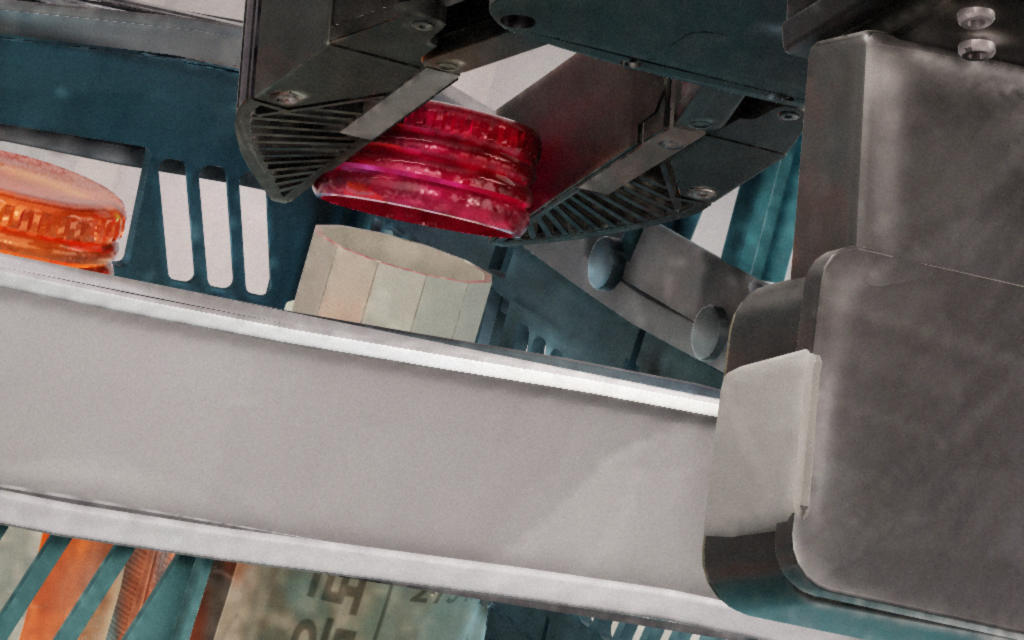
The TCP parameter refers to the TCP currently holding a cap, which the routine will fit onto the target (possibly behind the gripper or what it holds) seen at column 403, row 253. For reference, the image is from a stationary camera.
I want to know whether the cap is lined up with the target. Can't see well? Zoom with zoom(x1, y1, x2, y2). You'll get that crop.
zoom(270, 10, 600, 340)
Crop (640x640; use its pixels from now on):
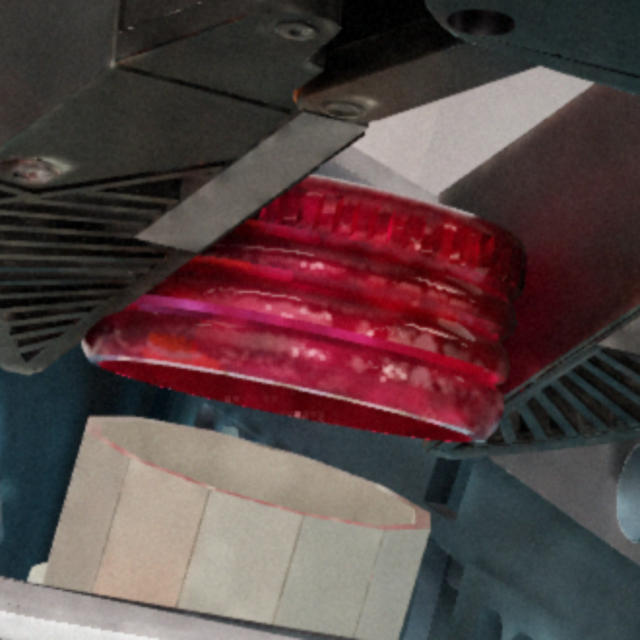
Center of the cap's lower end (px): [285, 404]
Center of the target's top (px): [259, 471]
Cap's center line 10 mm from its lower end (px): [307, 295]
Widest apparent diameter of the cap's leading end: 421 px
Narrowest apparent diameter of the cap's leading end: 25 px
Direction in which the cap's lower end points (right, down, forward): [-0.20, 0.98, -0.04]
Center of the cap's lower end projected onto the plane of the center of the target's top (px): [265, 473]
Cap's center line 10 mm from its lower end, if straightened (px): [315, 298]
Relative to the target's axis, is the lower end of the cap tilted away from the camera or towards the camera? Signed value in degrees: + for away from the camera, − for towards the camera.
-12
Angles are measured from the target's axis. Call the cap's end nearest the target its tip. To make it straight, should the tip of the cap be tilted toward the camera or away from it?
The tip should be tilted 12° away from the camera.
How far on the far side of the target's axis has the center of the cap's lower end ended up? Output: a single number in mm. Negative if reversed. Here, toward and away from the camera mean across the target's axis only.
0.0
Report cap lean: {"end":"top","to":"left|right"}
{"end":"top","to":"left"}
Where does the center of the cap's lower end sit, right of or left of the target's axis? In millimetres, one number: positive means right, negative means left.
+0.5
